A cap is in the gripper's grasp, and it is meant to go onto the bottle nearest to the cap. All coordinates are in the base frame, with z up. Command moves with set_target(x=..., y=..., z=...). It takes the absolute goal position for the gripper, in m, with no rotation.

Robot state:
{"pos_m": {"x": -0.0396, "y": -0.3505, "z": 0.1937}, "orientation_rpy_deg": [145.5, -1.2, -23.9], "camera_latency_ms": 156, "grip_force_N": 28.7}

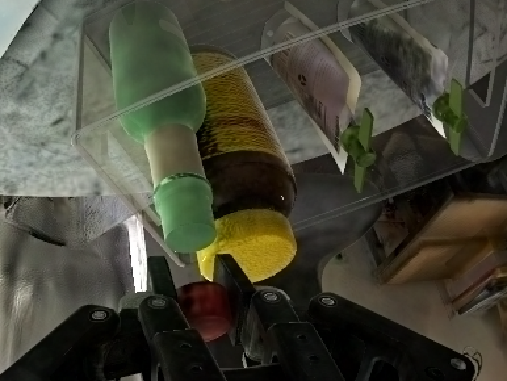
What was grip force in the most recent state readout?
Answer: 28.7 N

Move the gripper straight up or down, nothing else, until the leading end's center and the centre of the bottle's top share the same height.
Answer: set_target(x=-0.0396, y=-0.3505, z=0.1671)
